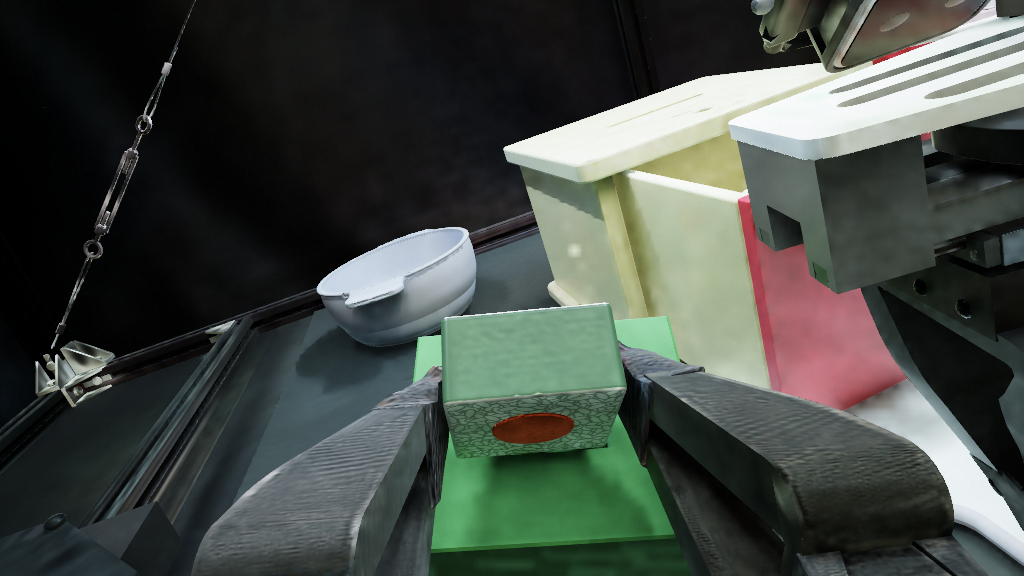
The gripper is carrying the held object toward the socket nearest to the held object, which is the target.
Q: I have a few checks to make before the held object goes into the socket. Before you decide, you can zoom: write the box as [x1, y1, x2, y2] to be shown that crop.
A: [370, 216, 730, 576]
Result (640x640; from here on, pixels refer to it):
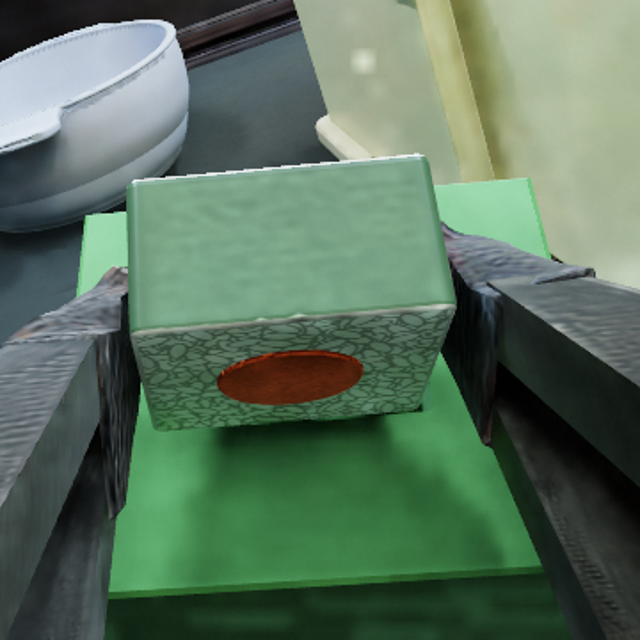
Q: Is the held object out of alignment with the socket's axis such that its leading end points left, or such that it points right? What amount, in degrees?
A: 4 degrees left
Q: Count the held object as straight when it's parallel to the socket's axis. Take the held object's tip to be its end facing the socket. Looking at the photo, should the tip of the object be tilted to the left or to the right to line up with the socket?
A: To the right.
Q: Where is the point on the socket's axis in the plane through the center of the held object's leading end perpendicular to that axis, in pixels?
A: [293, 320]
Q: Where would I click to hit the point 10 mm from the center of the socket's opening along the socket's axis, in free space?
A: [293, 318]
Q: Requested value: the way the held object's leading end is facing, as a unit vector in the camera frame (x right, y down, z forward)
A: [0.02, 0.52, 0.85]
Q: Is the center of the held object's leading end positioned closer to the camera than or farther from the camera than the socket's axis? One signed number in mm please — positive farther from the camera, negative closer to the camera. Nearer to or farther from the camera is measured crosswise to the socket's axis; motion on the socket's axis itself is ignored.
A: -4.4
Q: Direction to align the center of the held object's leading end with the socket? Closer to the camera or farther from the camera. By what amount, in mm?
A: 4.4 mm farther
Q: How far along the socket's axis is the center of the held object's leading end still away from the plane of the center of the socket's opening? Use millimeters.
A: 9.3 mm
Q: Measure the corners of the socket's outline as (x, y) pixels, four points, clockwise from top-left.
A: [176, 300], [415, 282], [434, 412], [172, 431]
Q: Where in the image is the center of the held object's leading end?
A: [279, 349]
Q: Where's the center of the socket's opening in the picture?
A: [298, 353]
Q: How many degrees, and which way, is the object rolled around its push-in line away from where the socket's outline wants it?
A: 3° counterclockwise.
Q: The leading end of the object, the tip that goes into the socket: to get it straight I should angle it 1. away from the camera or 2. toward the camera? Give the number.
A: 2
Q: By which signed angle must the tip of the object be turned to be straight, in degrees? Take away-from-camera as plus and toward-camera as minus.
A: -12°
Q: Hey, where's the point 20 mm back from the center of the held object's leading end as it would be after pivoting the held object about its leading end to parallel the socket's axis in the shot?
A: [265, 269]
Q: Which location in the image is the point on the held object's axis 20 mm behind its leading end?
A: [279, 295]
